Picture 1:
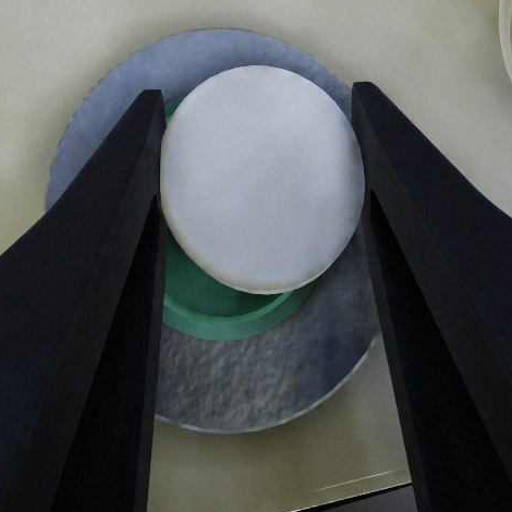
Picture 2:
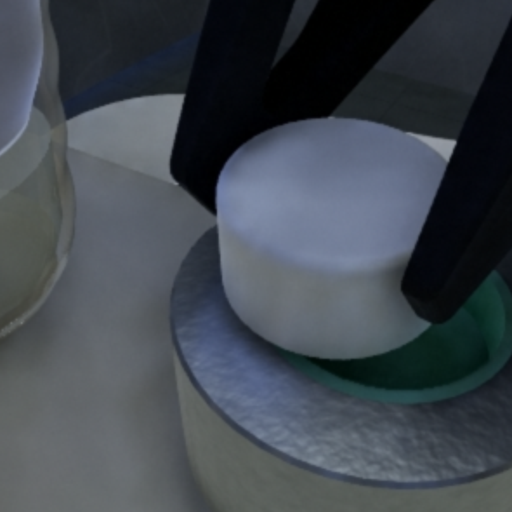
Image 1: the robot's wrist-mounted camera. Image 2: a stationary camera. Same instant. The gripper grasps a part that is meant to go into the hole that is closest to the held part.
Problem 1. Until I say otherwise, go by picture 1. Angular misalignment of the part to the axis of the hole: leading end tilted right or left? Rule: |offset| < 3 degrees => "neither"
neither

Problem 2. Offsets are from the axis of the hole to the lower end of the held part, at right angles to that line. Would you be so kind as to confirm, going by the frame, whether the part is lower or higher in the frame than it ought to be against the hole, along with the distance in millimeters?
Higher, 3.3 mm

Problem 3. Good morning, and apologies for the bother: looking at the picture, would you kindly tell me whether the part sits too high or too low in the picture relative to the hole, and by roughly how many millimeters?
Too high, by 3.3 mm

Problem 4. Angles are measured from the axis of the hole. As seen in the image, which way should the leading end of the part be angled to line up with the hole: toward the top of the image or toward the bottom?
top

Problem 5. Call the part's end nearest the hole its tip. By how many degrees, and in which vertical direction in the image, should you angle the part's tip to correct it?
6° up
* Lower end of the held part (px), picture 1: [260, 183]
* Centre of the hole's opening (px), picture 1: [218, 206]
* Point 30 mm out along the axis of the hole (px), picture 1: [204, 204]
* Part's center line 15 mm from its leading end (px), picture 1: [258, 167]
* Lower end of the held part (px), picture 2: [336, 268]
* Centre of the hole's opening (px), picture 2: [389, 297]
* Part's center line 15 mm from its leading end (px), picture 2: [341, 179]
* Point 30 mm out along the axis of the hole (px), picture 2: [428, 96]
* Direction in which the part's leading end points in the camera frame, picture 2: [-0.09, 0.79, 0.61]
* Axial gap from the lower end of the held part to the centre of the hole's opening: 3.4 mm
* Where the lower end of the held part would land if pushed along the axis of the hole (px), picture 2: [333, 287]
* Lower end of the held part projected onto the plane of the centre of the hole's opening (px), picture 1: [260, 183]
